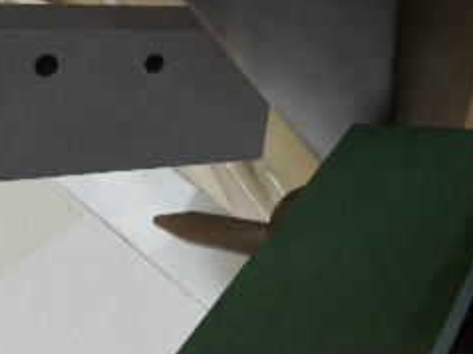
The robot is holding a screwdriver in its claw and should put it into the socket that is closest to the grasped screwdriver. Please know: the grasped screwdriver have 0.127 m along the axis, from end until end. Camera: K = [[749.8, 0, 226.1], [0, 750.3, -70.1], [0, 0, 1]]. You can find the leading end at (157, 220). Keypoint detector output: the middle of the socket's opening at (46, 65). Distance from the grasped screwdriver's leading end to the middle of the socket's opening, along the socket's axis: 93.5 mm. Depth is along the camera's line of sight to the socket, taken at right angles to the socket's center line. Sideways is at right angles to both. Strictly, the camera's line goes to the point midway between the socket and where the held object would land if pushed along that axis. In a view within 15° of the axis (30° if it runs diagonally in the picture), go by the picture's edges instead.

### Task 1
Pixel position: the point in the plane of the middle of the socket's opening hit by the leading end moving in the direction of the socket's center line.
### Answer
(53, 53)
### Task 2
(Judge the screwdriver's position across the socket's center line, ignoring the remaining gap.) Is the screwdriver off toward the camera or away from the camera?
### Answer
toward the camera
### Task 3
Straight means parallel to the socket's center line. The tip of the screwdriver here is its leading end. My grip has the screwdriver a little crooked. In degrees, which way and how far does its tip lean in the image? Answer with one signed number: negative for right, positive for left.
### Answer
24°
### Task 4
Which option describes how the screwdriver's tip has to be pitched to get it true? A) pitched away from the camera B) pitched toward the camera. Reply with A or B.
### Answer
B
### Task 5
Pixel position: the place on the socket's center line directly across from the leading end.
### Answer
(146, 240)
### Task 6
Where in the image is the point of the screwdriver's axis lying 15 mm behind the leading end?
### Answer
(205, 229)
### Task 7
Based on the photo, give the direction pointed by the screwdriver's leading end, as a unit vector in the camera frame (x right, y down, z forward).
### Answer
[-0.64, 0.18, 0.75]
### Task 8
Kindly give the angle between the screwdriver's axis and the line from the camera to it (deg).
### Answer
36
